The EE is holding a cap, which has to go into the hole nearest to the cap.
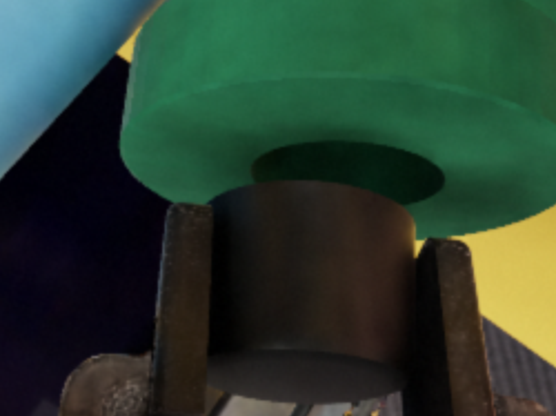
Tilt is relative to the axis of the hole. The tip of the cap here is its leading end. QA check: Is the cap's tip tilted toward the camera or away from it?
The tip is tilted 5° away from the camera.
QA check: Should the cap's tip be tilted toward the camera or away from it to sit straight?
The tip should be tilted 5° toward the camera.
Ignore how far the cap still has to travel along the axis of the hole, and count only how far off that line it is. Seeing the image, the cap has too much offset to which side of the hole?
The left
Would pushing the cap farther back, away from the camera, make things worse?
No
